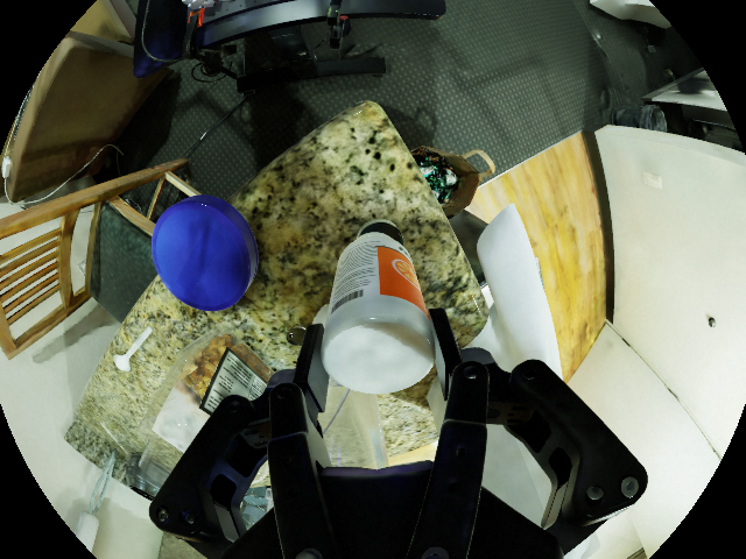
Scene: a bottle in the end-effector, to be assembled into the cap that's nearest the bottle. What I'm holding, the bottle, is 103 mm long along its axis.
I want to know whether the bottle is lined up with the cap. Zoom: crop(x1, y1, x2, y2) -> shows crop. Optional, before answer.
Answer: crop(260, 180, 480, 400)
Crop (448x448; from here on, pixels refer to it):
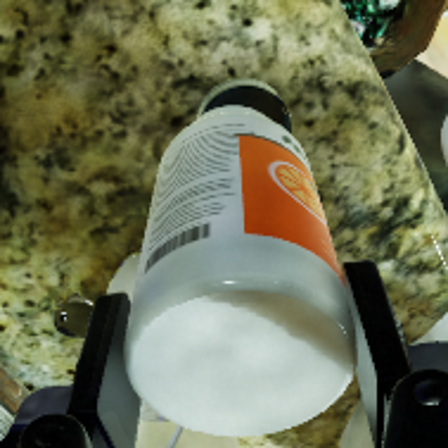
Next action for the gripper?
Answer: Tilt the bottle's rear end 4 degrees right and 2 degrees toward the camera, pivoting on its leading end. Move the bottle 7 mm right and 5 mm away from the camera. Then slide it straight in.
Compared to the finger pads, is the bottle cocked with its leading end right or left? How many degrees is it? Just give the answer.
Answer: 0 degrees
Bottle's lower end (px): (233, 153)
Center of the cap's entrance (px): (245, 131)
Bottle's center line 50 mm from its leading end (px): (236, 230)
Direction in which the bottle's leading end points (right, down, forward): [-0.01, -0.51, 0.86]
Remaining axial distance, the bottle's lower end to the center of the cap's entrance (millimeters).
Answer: Can't tell exactly from this far: probably 13 to 37 mm. A closer look would help.
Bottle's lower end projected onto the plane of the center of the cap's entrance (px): (226, 124)
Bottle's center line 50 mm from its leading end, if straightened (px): (247, 221)
